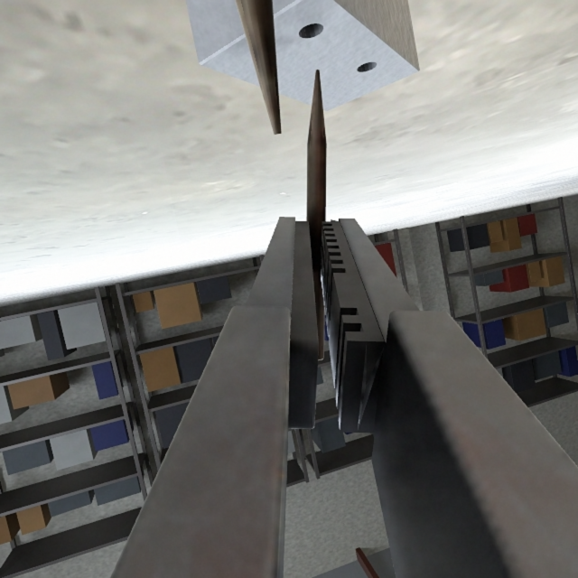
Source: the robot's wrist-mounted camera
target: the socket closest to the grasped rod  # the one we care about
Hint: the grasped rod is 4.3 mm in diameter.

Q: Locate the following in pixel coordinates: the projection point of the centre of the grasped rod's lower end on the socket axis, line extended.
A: (317, 63)
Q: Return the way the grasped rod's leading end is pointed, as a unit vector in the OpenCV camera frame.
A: [0.01, -1.00, -0.07]
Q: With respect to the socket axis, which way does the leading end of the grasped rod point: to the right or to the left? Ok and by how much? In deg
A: 11° right
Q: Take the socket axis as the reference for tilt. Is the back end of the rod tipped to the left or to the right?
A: left
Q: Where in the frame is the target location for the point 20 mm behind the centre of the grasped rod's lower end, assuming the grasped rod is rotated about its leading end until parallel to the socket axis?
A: (334, 160)
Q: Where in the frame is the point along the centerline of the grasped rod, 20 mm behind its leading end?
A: (316, 162)
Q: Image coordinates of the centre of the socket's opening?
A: (311, 31)
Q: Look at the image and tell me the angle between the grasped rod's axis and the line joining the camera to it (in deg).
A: 66
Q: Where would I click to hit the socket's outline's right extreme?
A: (323, 27)
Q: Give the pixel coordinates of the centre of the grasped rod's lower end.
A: (317, 70)
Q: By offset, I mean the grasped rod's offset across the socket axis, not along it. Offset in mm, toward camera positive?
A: -3.4 mm
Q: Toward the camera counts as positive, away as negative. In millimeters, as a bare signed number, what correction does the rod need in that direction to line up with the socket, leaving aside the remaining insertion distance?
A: 3.4
